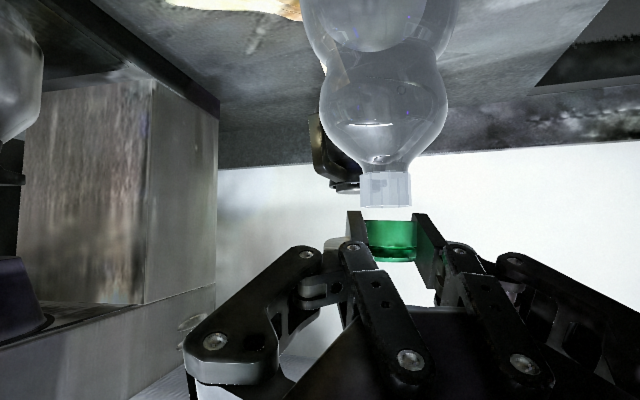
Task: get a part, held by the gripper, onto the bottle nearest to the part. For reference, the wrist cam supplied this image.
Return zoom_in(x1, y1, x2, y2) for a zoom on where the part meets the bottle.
zoom_in(340, 200, 440, 300)
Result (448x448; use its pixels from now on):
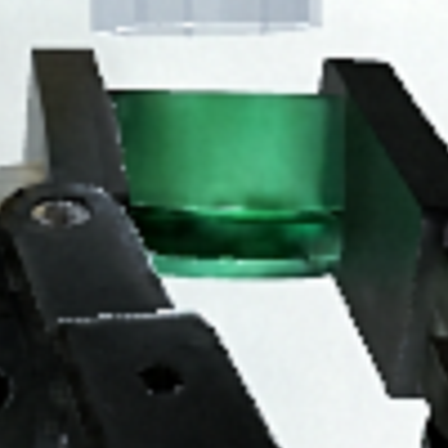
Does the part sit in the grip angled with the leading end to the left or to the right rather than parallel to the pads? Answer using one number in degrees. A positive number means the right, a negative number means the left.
0
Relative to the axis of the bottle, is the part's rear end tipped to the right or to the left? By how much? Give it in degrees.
2 deg left
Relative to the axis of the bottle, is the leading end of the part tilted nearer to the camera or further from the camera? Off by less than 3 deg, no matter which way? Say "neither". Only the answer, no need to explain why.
neither
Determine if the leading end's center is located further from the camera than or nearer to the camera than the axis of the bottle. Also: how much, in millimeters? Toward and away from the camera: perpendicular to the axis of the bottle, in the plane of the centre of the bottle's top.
Can't tell exactly from this view: somewhere between 0.0 mm and 29.0 mm further. A closer look or another angle would help.
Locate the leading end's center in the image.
[209, 92]
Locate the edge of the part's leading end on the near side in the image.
[208, 89]
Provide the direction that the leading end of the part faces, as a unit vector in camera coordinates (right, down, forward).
[0.02, -1.00, 0.08]
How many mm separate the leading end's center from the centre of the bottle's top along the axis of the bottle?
6.5 mm
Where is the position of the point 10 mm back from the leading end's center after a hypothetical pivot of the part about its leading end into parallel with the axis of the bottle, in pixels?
[211, 179]
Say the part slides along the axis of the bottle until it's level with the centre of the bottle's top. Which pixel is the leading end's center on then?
[207, 36]
